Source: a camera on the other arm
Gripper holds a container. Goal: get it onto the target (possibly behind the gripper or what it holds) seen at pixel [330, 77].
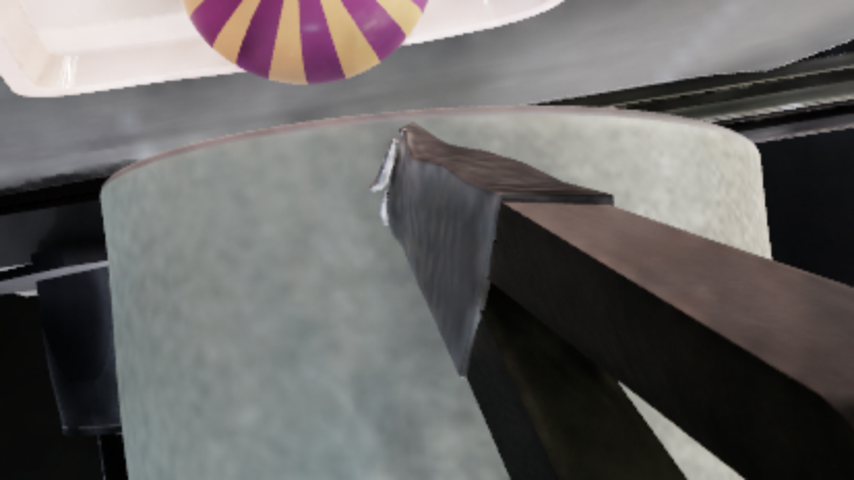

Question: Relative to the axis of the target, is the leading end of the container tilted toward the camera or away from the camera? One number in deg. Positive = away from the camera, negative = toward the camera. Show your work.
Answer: If it were straight, the container would be seen about 85° from end-on
It's seen about 79° from end-on
Its tail end leans 85 - 79 = 6° toward the camera, so its leading end points away from the camera
Answer: +6
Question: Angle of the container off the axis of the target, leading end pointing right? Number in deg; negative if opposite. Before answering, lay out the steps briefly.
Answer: Leading end at (410, 179)
50 mm back along its center line: (441, 448)
If it were straight, that would be at (474, 444)
The difference has a component of 33.8 px left
At about 5.51 px/mm, that's 33.8 / 5.51 = 6.1 mm
Its tail end leans asin(6.1 / 50) = 7° that way, so its leading end points right
Answer: +7
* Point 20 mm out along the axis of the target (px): (350, 168)
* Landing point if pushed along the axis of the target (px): (381, 60)
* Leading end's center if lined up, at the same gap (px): (356, 193)
